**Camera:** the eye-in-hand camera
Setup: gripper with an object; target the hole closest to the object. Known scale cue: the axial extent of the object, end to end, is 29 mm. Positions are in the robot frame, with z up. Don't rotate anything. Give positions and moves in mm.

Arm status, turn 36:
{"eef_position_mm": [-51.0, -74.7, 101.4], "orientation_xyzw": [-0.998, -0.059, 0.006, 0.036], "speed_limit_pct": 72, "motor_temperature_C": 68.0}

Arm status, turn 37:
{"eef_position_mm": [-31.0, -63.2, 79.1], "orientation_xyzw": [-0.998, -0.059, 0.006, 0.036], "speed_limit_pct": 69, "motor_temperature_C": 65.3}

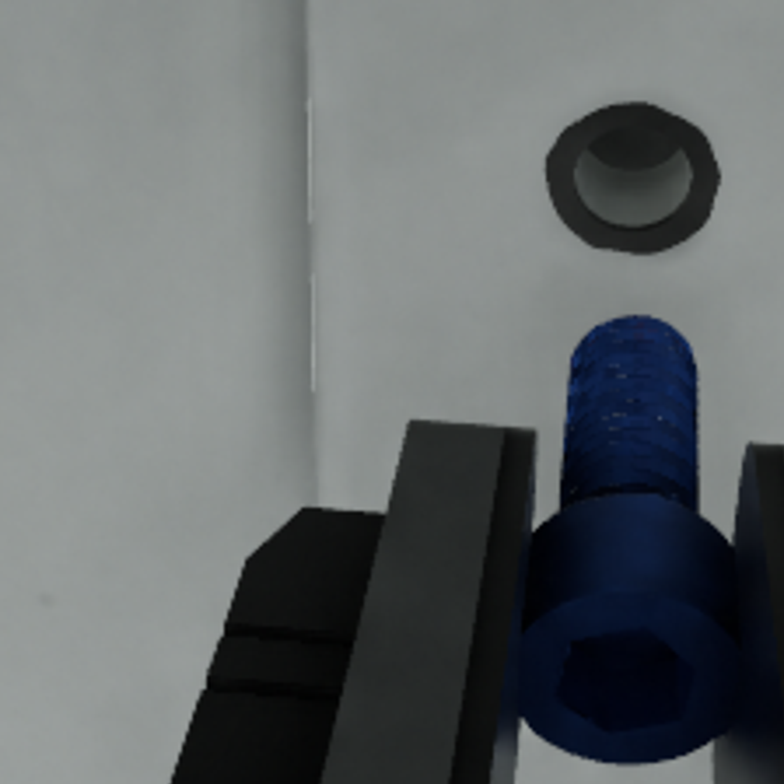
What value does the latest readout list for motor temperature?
65.3 C
